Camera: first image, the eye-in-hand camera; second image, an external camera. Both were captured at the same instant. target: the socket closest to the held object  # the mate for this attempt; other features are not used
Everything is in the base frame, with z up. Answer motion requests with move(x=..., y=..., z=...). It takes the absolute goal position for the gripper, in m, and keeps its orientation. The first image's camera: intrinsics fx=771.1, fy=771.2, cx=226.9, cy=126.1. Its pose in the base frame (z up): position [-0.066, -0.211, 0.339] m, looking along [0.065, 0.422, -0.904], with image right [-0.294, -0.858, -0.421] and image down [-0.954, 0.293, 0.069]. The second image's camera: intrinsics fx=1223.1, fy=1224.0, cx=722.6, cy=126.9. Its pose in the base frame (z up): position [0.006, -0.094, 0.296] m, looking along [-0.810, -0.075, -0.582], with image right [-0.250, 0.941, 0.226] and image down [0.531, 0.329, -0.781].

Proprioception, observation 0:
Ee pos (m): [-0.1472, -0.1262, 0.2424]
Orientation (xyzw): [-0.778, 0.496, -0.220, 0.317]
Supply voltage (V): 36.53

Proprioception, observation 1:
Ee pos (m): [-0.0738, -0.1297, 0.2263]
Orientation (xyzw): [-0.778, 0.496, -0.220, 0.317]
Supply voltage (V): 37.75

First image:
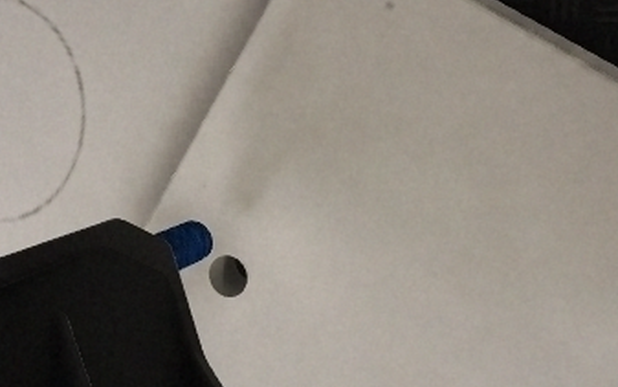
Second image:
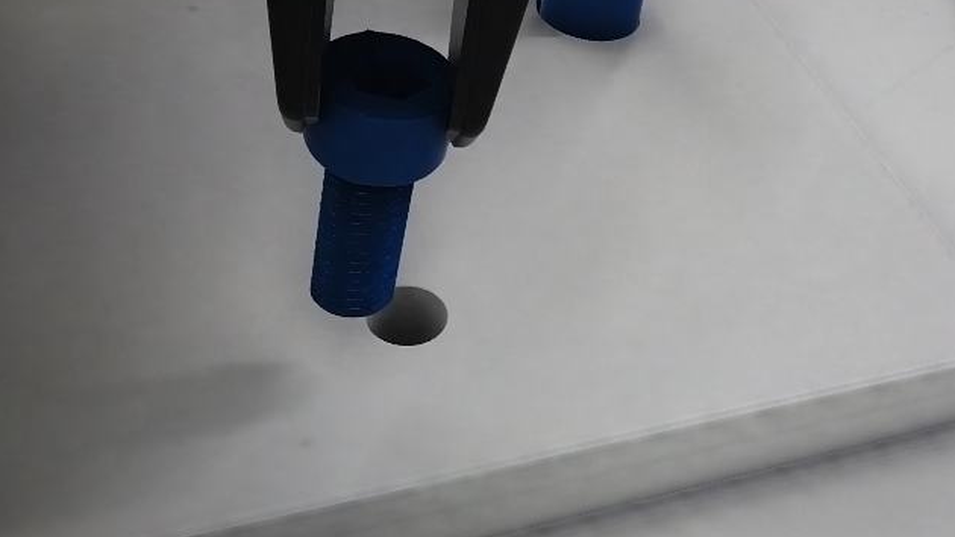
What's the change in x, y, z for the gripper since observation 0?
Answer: [0.0734, -0.0035, -0.0161]
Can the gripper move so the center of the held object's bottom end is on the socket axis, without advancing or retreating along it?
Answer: move(x=-0.0840, y=-0.1278, z=0.2263)
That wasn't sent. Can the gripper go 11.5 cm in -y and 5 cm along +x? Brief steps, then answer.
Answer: Now at [-0.0738, -0.1297, 0.2263]
Move by [0.0500, -0.1150, 0.0000]
x: -0.0738 + 0.0500 = -0.0238
y: -0.1297 - 0.1150 = -0.2447
z: 0.2263 + 0.0000 = 0.2263
=> move(x=-0.0238, y=-0.2447, z=0.2263)
